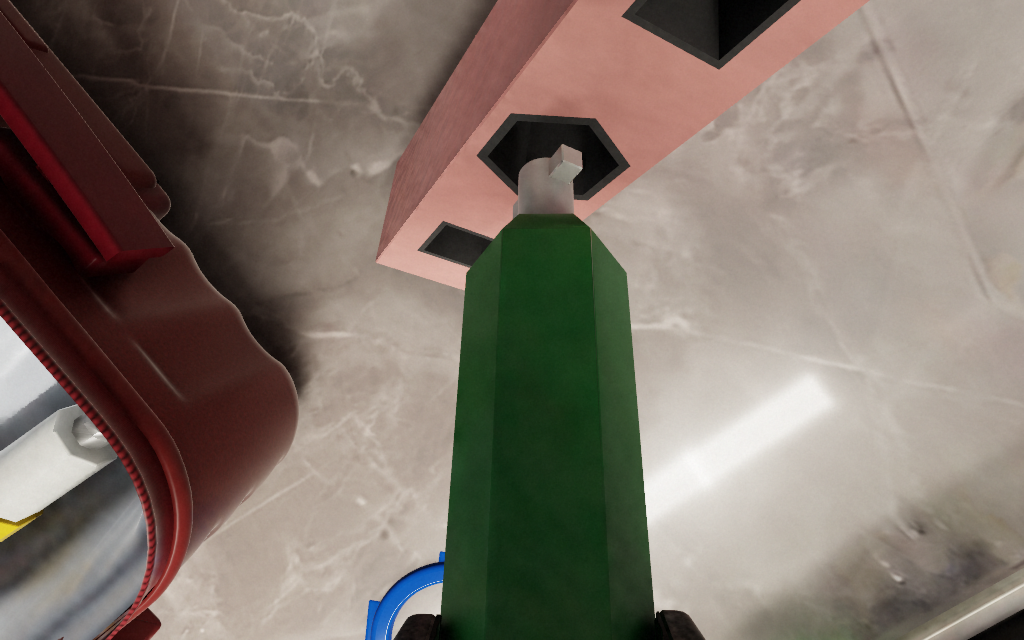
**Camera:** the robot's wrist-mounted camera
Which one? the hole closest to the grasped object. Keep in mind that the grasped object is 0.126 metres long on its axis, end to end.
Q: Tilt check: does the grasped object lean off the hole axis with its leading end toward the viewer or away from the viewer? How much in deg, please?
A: 9.3° away
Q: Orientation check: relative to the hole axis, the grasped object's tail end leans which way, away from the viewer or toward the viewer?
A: toward
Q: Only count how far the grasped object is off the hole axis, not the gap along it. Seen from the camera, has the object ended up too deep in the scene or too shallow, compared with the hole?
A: Too shallow
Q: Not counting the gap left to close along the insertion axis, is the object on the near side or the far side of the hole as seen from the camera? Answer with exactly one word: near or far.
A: near
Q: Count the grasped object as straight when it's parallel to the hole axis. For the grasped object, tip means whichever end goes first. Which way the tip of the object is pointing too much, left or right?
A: It points too much to the left.
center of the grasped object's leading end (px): (545, 176)
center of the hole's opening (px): (552, 160)
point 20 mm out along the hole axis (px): (544, 232)
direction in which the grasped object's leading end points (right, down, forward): [0.02, -0.85, 0.52]
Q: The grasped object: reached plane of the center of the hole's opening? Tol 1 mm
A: no
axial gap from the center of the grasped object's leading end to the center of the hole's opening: 12.1 mm
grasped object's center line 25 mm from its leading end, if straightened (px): (534, 277)
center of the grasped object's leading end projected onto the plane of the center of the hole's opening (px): (550, 132)
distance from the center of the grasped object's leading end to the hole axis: 10.6 mm
